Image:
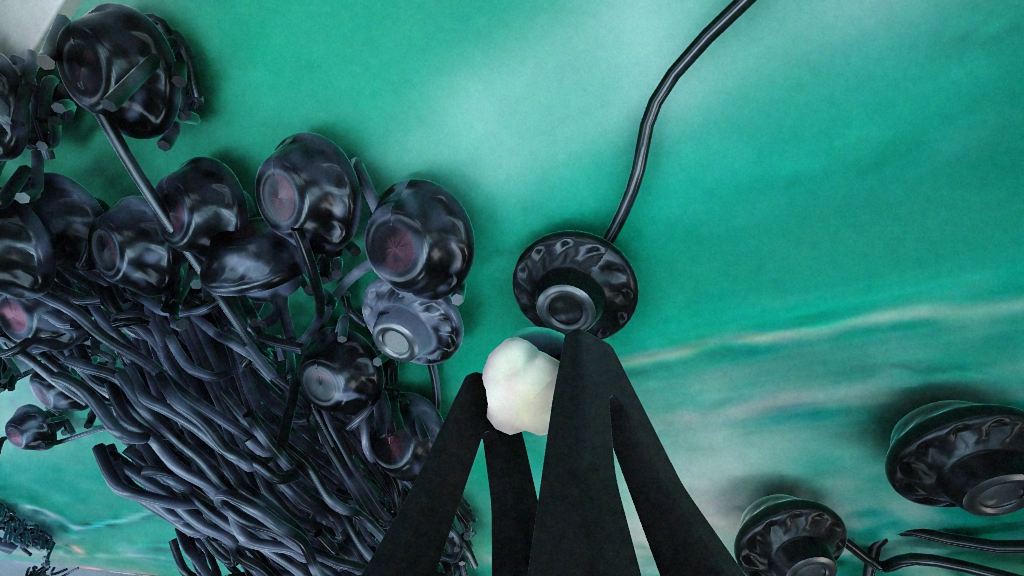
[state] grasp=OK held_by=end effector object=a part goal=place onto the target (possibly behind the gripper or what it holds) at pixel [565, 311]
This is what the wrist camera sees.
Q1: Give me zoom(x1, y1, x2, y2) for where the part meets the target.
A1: zoom(450, 220, 660, 430)
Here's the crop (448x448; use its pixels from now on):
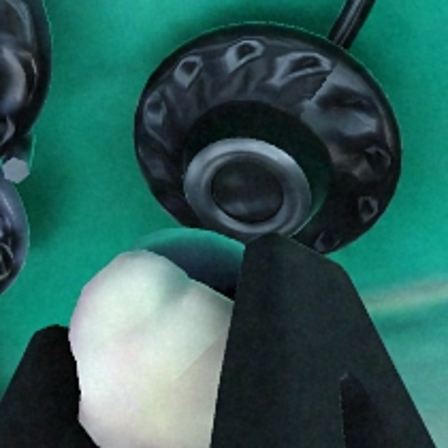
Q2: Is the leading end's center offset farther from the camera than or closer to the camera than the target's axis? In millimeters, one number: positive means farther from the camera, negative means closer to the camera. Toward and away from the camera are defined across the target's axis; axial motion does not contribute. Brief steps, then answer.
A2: Leading end at (206, 313), target at (246, 195)
Gap along the axis ≈ 22.9 mm
Pushed straight on, it lands at (244, 207)
Its miss has a component of 11.9 px farther from the camera
Scale that way ≈ 5.72 px/mm
Offset = 11.9 / 5.72 = 2.1 mm
Answer: 2.1
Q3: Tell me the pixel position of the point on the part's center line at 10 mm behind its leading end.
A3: (176, 368)
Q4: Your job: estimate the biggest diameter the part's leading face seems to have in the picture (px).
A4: 208
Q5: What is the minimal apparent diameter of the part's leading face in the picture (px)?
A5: 146
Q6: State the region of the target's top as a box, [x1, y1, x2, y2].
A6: [182, 138, 312, 248]
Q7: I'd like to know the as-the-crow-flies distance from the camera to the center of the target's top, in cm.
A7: 13.3 cm
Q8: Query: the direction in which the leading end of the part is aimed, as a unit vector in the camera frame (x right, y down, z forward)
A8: [0.40, -0.48, 0.78]
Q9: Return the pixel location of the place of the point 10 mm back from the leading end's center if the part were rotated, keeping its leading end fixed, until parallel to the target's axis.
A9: (185, 371)
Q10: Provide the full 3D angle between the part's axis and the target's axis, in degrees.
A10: 6
